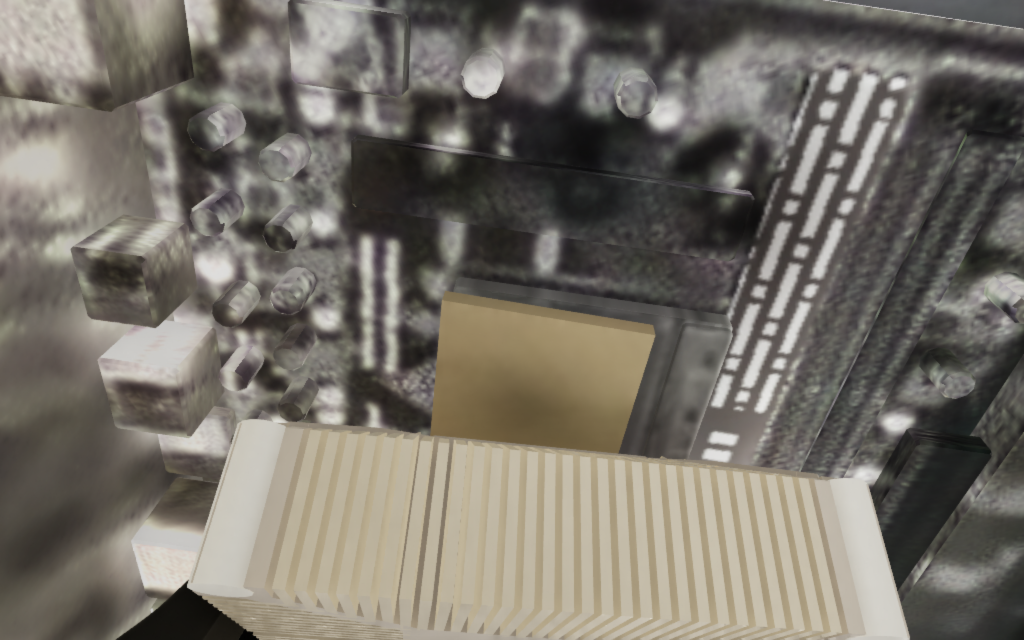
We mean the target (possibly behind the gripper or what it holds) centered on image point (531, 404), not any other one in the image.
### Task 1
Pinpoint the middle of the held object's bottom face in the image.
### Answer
[525, 480]
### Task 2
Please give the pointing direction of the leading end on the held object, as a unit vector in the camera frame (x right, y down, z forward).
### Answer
[0.05, -0.83, 0.56]
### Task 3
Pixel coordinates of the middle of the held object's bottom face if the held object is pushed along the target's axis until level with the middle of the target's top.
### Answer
[531, 401]
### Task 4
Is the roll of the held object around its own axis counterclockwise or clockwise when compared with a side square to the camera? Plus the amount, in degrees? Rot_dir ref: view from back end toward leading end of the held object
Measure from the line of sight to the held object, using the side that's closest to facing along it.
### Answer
clockwise, 8.1°
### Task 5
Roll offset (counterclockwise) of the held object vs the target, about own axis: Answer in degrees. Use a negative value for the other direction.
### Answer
-1.2
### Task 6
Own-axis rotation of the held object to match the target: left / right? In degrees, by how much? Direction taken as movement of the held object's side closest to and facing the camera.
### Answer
left, 1.2°
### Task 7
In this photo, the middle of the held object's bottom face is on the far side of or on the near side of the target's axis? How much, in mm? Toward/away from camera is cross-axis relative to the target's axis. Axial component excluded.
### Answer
near side, 0.8 mm
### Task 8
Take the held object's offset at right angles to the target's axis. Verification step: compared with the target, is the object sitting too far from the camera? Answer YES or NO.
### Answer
NO
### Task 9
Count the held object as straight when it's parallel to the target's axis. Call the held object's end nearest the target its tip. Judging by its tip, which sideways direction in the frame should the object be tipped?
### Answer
Right
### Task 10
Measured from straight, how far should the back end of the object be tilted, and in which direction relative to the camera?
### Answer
24.8°, toward the camera
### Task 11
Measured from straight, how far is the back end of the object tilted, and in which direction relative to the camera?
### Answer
24.8°, away from the camera
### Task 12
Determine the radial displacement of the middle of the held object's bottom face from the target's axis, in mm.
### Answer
0.8 mm
